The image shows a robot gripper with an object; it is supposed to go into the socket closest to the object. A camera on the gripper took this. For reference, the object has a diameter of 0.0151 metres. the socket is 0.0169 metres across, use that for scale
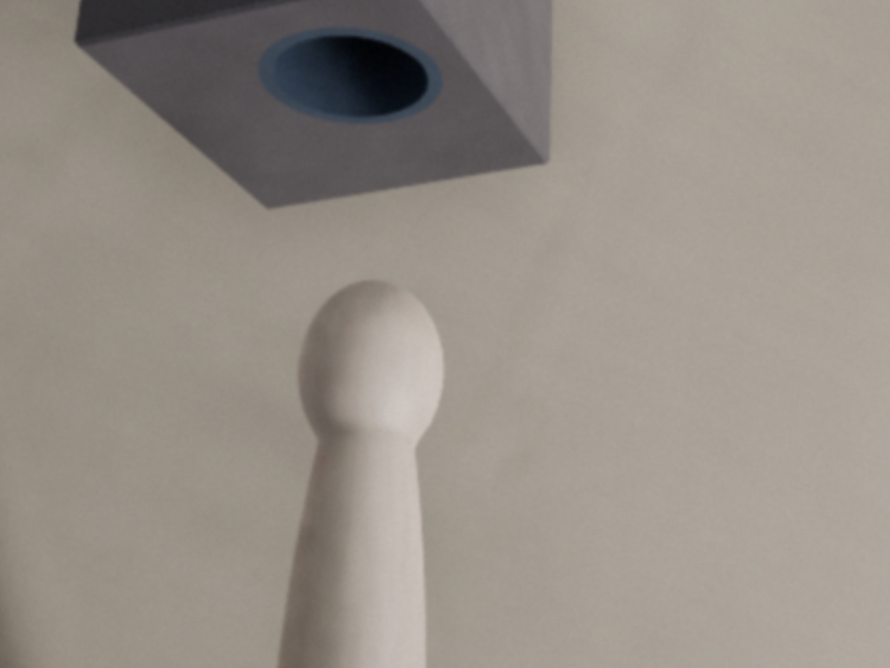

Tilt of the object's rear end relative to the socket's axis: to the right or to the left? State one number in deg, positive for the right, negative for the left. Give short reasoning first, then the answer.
Leading end at x=376, y=284
30 mm back along its center line: x=358, y=562
If it were straight, that would be at x=359, y=561
The difference has a component of 1.5 px to the left
At about 10.13 px/mm, that's 1.5 / 10.13 = 0.1 mm
Its rear end leans asin(0.1 / 30) = 0° that way
=> 0
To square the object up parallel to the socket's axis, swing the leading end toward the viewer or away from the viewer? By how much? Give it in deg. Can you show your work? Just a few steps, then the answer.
Leading end at x=376, y=284
30 mm back along its center line: x=358, y=562
If it were straight, that would be at x=359, y=561
The difference has a component of 1.2 px away from the viewer
At about 2.51 px/mm, that's 1.2 / 2.51 = 0.5 mm
Its rear end leans asin(0.5 / 30) = 1° that way, so its leading end points toward the viewer
=> away, 1°
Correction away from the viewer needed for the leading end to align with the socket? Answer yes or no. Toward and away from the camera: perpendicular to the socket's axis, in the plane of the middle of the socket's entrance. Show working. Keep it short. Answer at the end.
Leading end at x=376, y=284, socket at x=350, y=78
Gap along the axis ≈ 23.0 mm
Pushed straight in, it lands at x=387, y=95
Its miss has a component of 14.3 px away from the viewer
Scale that way ≈ 4.65 px/mm
Offset = 14.3 / 4.65 = 3.1 mm
=> no
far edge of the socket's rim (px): x=349, y=116
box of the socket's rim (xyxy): [272, 36, 428, 116]
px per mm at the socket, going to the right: 9.2
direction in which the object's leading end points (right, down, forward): [0.03, -0.93, 0.37]
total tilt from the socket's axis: 1°
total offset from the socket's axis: 5.2 mm
